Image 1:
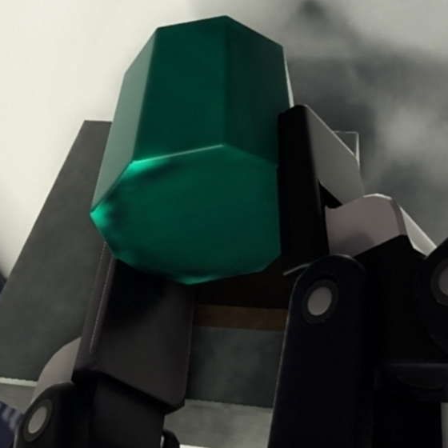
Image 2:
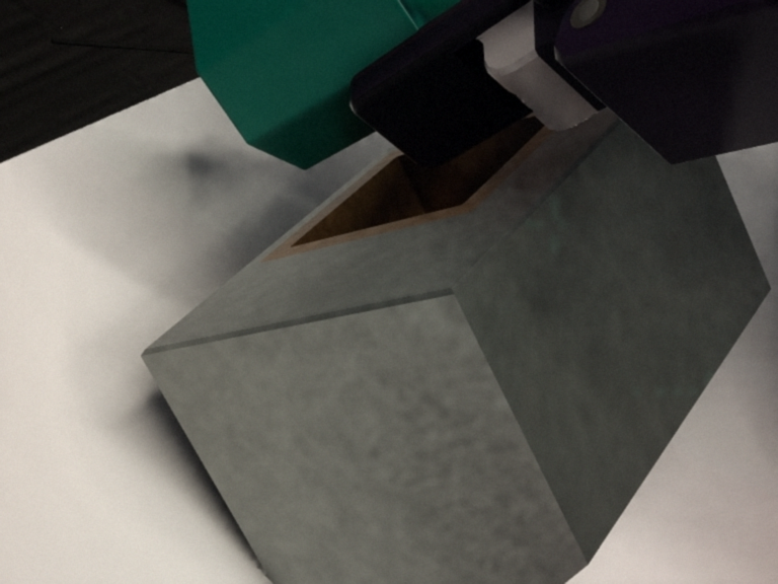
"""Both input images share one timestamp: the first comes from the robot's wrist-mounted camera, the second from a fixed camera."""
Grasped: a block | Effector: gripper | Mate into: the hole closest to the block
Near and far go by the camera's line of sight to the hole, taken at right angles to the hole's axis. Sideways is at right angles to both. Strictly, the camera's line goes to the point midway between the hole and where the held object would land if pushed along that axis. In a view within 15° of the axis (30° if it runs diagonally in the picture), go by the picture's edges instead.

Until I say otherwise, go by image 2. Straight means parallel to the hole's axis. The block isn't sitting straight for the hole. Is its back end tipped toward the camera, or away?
Away
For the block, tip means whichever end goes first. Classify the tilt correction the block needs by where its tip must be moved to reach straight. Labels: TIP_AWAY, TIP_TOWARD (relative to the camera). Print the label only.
TIP_AWAY
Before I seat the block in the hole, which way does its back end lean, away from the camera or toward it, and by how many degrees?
Away from the camera, by 1.5 degrees.
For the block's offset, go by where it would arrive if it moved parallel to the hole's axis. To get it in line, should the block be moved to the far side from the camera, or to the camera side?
To the far side from the camera, 1 mm.
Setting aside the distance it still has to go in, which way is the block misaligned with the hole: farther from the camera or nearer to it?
Nearer
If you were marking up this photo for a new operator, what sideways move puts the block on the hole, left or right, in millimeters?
Left, 2 mm
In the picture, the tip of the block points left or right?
right
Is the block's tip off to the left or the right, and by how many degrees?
The right, 7.2°
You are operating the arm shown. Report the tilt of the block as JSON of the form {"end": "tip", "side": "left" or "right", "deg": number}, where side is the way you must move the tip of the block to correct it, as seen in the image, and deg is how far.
{"end": "tip", "side": "left", "deg": 7.2}
